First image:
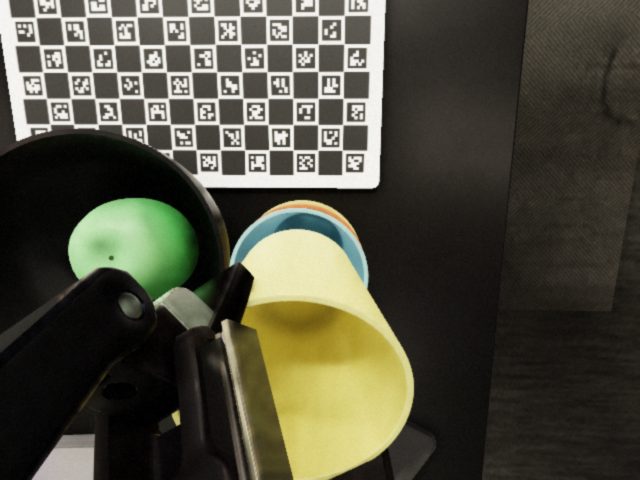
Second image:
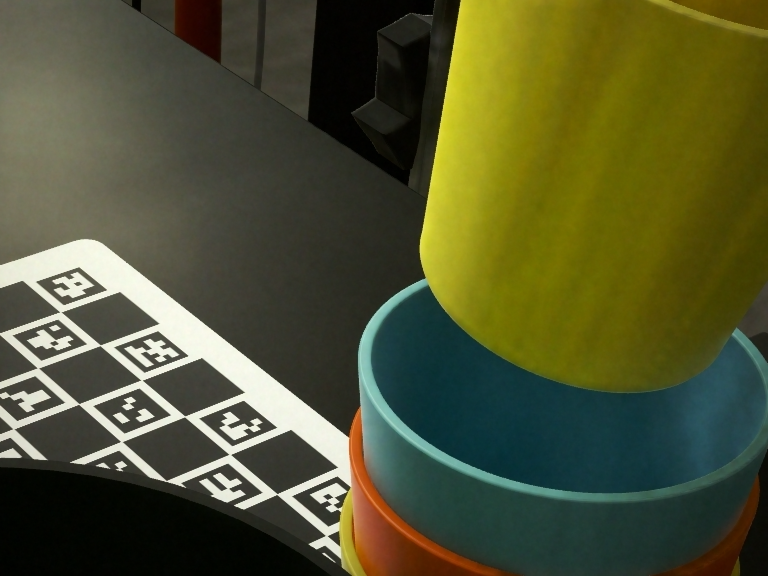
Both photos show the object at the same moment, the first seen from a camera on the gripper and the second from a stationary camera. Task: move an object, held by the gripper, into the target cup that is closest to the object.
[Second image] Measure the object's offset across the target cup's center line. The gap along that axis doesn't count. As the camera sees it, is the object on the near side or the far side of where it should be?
the far side

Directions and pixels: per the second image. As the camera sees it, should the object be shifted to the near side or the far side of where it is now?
the near side

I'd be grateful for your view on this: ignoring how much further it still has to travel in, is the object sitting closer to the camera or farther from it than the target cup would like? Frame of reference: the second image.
farther

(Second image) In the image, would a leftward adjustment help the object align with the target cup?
No

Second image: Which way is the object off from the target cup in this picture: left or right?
left

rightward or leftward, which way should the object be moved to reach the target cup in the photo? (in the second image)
rightward

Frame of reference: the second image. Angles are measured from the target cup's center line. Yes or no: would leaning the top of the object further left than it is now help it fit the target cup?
yes

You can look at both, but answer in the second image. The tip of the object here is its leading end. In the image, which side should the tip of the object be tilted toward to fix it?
Right

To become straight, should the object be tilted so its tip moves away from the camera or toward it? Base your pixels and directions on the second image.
It should be tilted so its tip moves toward the camera.

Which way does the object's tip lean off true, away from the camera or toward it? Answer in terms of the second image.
Away

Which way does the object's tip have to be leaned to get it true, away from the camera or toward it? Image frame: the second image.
Toward
